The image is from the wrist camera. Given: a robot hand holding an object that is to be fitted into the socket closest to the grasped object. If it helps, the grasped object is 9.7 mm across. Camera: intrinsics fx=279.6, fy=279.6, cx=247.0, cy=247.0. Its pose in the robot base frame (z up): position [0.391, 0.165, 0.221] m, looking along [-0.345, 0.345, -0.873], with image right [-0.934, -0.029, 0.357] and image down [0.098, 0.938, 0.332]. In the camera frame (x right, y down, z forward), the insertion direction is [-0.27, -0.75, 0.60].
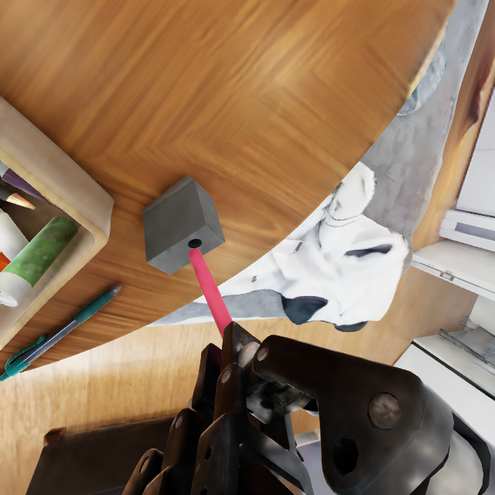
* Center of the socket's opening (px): [194, 243]
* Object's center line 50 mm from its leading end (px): [217, 306]
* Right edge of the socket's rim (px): [202, 242]
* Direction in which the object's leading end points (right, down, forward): [-0.41, -0.64, 0.65]
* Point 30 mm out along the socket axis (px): [202, 276]
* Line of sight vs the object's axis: 45°
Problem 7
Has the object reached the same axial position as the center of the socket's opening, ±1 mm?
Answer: No
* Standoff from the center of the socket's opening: 9.1 mm
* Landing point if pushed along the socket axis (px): [191, 242]
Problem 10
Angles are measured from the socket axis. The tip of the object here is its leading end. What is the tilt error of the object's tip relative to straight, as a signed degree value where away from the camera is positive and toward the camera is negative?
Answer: +7°
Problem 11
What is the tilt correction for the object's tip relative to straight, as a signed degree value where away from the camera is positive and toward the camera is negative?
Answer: -7°
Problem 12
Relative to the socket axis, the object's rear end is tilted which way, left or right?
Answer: Right
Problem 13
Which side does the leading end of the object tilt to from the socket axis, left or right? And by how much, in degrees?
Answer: Left, 8°
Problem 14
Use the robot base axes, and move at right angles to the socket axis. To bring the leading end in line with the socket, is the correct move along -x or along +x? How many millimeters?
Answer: -x, 2.5 mm
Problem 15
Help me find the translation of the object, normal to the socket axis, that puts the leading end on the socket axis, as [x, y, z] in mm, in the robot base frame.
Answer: [-2.5, 1.7, -0.9]
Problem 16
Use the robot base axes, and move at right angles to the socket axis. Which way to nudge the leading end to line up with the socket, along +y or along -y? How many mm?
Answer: +y, 1.7 mm
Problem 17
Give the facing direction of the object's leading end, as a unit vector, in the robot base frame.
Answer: [0.09, -0.36, -0.93]
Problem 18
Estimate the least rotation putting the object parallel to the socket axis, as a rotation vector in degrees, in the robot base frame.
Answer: [-8, 6, -3]
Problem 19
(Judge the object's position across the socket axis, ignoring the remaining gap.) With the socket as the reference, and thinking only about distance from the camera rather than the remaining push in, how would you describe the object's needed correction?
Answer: Further from the camera
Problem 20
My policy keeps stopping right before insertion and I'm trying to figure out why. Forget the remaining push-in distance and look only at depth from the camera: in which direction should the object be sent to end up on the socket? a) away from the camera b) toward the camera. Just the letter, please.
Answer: a
